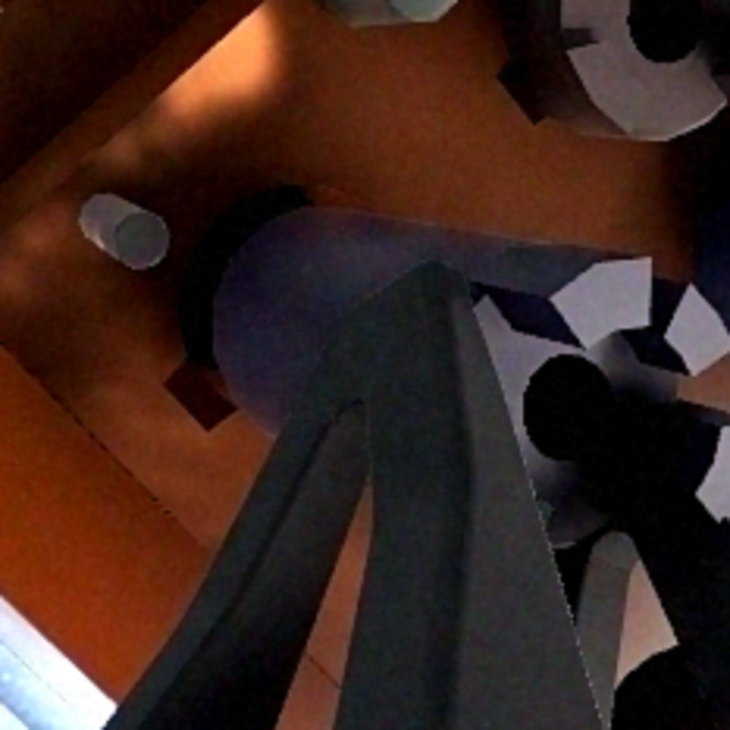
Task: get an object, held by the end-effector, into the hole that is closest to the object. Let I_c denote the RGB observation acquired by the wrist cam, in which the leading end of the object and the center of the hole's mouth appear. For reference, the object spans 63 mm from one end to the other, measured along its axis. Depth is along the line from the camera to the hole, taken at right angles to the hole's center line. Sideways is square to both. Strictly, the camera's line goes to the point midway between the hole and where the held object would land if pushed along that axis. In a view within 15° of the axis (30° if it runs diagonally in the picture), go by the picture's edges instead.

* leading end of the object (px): [317, 325]
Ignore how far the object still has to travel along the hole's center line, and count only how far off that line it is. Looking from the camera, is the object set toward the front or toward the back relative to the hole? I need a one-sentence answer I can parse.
It is set toward the back.
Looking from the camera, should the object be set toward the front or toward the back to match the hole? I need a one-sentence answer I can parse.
It should be set toward the front.
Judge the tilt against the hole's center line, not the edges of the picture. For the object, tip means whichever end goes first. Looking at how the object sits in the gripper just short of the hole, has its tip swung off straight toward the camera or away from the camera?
Its tip has swung 9° toward the camera.
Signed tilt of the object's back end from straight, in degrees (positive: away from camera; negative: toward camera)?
+9°
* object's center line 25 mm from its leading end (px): [421, 357]
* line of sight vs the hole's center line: 17°
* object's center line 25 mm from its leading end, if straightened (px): [381, 360]
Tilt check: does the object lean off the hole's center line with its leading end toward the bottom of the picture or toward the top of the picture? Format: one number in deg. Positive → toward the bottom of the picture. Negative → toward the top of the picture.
5
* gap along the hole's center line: 5.2 mm
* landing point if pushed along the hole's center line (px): [306, 318]
